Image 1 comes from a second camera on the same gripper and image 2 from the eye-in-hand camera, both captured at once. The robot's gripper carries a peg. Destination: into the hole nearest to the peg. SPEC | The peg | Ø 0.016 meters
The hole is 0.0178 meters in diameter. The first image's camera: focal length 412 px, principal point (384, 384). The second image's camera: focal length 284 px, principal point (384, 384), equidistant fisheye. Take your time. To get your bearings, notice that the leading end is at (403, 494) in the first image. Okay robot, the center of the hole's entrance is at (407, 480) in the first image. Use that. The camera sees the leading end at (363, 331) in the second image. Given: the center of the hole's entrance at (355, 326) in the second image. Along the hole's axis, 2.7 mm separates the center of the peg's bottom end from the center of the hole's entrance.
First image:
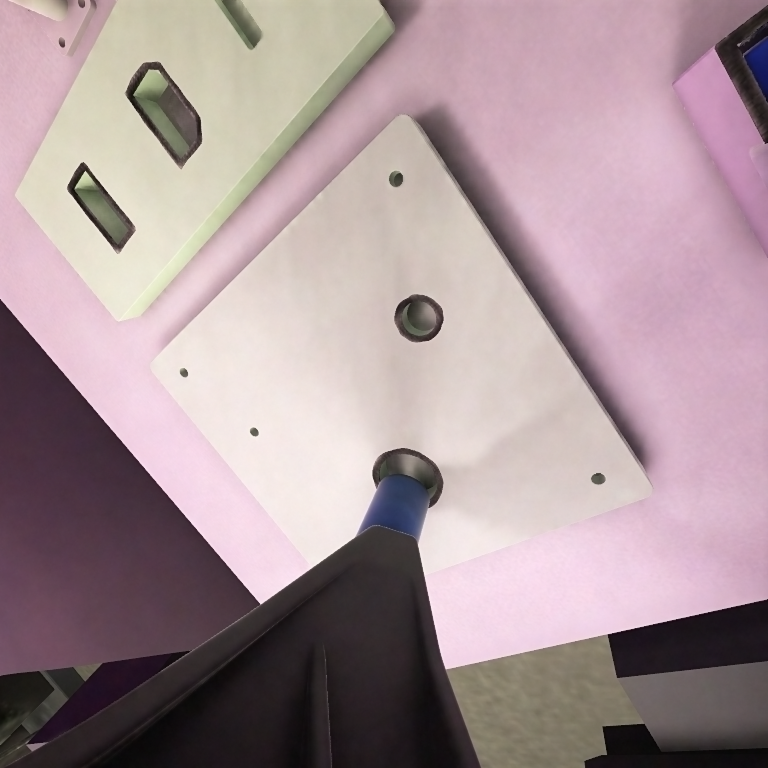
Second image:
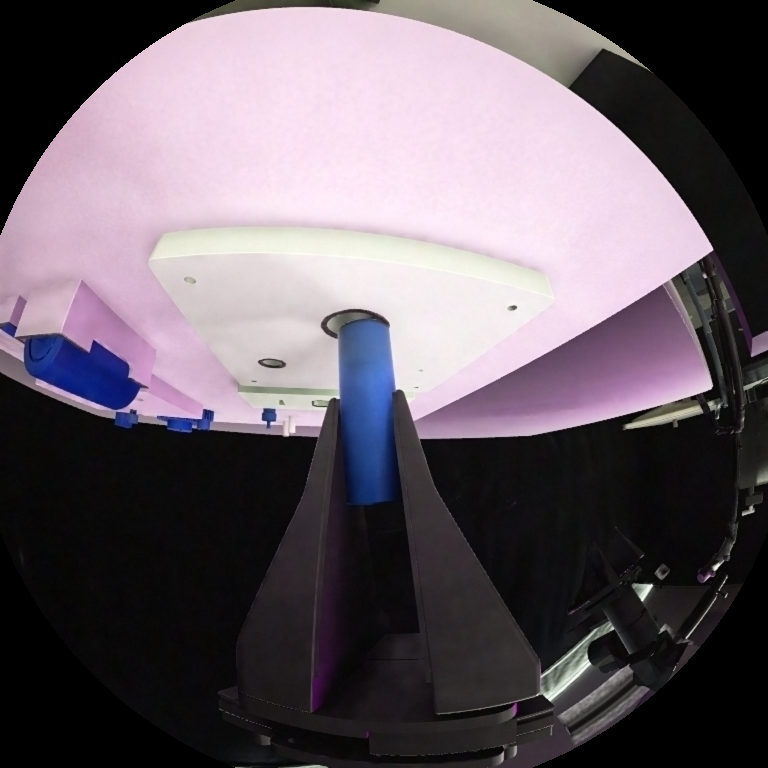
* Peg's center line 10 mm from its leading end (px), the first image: (395, 518)
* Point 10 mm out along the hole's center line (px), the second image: (354, 355)
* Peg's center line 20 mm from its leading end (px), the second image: (367, 393)
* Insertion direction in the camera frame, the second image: [-0.03, -0.96, 0.28]
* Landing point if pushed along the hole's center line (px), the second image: (363, 324)
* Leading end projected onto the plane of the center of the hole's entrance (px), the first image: (405, 489)
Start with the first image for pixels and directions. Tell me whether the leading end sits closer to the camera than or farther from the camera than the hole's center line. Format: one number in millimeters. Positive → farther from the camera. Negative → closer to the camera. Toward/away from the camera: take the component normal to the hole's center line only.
3.2
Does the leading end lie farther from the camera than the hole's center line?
Yes
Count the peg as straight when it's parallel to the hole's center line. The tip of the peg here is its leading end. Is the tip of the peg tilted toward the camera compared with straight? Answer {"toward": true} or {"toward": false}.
{"toward": true}
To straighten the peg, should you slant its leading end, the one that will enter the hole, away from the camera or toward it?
away
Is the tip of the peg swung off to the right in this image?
No.
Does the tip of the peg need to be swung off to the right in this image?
Yes.
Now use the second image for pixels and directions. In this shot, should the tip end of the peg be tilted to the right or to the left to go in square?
It should be tilted to the right.
